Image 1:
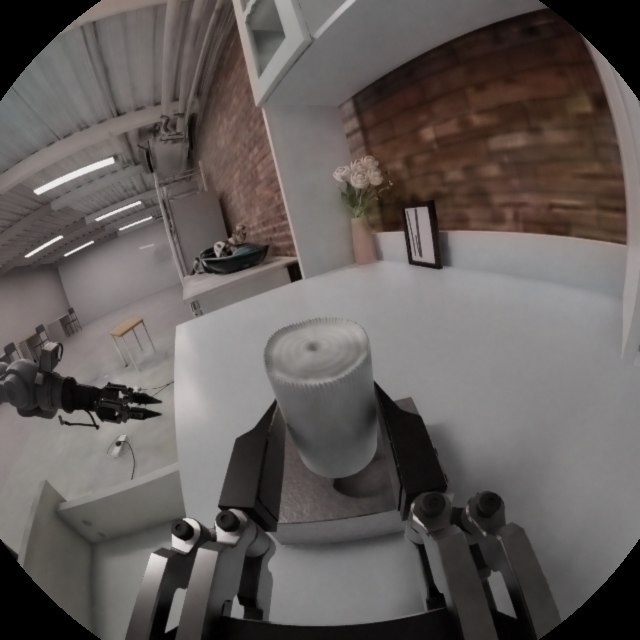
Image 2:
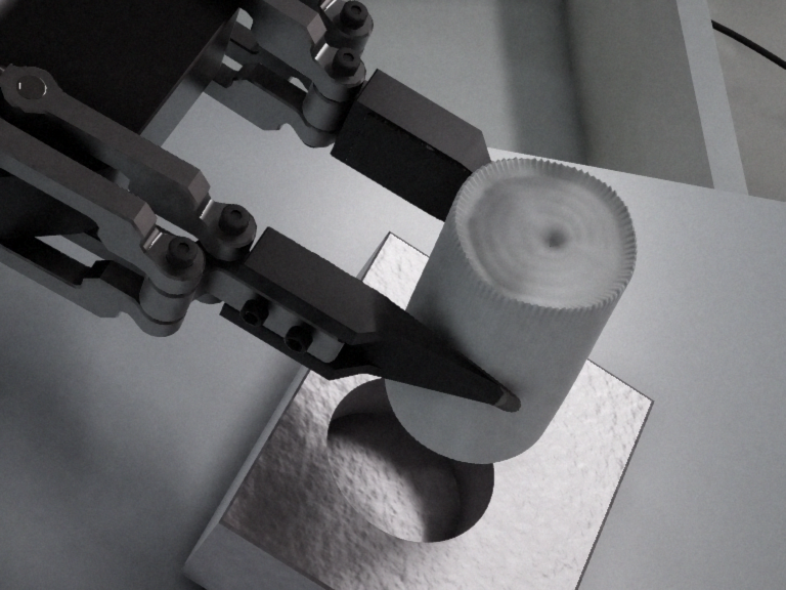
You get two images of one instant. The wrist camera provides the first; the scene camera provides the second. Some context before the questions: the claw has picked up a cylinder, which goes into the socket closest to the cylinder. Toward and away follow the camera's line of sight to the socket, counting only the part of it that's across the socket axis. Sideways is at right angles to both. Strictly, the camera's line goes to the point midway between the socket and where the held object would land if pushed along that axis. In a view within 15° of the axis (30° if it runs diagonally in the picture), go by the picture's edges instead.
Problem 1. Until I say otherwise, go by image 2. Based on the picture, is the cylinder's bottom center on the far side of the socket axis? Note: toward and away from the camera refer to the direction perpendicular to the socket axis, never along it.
yes
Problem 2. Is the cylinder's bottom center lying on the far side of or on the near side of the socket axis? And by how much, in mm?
10.4 mm to the far side
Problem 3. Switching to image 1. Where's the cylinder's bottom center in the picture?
(338, 445)
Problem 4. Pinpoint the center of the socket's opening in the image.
(363, 465)
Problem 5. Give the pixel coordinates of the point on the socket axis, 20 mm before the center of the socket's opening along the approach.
(359, 441)
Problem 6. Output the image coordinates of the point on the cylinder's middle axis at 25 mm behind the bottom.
(330, 415)
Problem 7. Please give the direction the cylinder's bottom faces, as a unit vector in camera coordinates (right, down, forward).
[0.17, 0.84, 0.52]
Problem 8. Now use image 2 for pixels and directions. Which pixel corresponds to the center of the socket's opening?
(412, 457)
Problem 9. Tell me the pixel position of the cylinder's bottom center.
(466, 391)
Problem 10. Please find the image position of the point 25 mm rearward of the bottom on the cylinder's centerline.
(496, 332)
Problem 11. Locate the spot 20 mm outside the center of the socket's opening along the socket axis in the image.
(447, 420)
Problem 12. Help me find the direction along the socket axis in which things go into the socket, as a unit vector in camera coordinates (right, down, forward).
[-0.37, 0.48, 0.79]
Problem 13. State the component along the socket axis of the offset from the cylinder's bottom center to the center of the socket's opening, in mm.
18.7
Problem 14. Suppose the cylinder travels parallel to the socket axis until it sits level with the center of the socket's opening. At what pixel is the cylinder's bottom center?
(433, 426)
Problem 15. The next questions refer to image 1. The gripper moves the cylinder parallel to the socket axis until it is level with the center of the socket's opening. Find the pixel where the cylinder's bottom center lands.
(344, 466)
